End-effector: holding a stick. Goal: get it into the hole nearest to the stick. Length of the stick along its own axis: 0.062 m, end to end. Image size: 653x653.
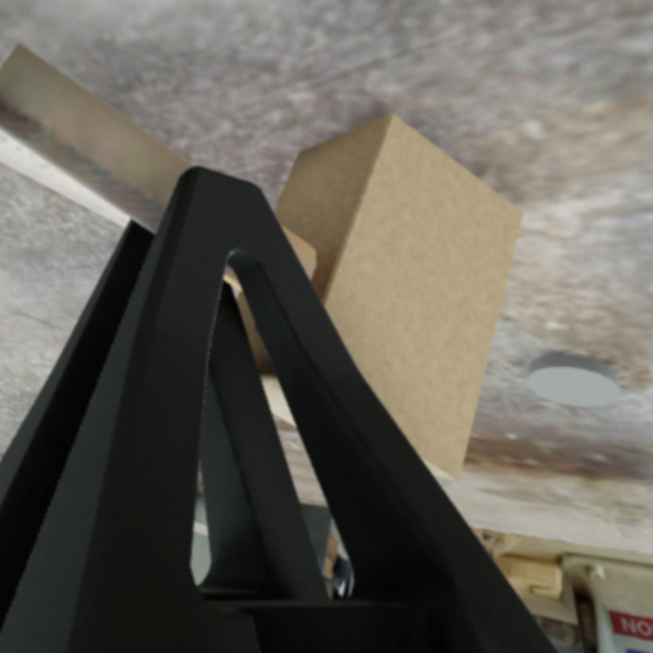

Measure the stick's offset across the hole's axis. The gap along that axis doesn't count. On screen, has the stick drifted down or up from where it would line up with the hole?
Up

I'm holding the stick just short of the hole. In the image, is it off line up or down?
up

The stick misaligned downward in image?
No

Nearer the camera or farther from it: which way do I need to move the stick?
Farther from it.
